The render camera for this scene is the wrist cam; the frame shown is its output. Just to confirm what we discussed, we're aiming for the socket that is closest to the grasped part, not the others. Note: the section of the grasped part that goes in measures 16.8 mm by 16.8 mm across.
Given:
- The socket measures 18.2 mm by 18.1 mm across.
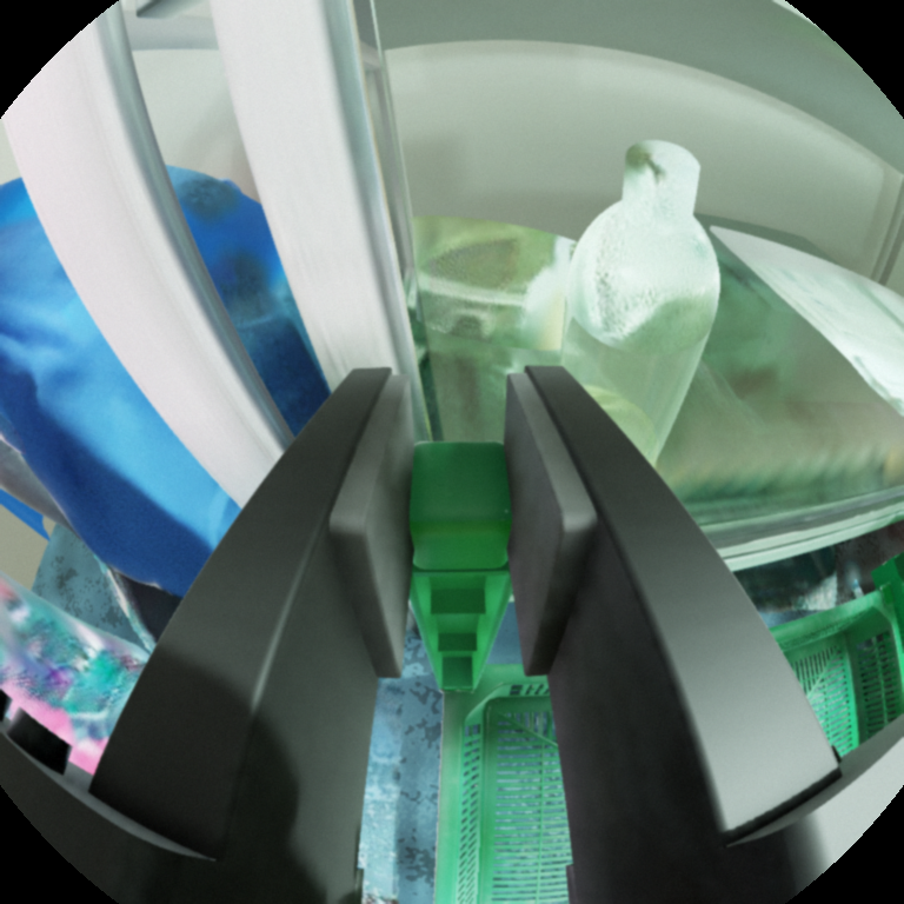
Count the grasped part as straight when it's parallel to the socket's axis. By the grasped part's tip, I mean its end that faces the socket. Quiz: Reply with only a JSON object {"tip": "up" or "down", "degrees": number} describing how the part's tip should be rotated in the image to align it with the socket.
{"tip": "up", "degrees": 4}
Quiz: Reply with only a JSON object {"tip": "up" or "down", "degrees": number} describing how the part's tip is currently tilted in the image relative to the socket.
{"tip": "down", "degrees": 4}
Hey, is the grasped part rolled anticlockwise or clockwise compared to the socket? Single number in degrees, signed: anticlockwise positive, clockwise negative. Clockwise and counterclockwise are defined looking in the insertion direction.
3
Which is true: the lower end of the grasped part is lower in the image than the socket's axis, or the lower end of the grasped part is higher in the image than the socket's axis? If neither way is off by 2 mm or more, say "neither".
neither
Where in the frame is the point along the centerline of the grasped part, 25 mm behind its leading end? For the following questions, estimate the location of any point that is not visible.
(457, 669)
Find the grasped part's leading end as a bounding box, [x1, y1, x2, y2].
[443, 663, 471, 689]
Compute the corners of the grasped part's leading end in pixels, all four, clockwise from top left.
(443, 663), (470, 663), (471, 688), (443, 689)
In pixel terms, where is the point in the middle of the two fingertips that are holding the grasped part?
(459, 445)
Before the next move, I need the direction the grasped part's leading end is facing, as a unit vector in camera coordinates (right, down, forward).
[0.01, 0.67, 0.74]
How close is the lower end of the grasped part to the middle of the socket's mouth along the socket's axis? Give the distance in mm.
Hard to tell from nearly end-on: roughly 0 to 13 mm. A side view would settle it.
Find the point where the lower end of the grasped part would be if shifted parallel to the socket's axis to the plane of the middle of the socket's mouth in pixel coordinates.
(457, 676)
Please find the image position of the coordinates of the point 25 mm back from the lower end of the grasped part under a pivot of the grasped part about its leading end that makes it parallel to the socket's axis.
(453, 672)
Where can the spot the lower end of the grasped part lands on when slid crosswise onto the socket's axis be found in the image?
(457, 676)
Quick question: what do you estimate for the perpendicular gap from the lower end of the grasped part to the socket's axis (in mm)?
0.2 mm
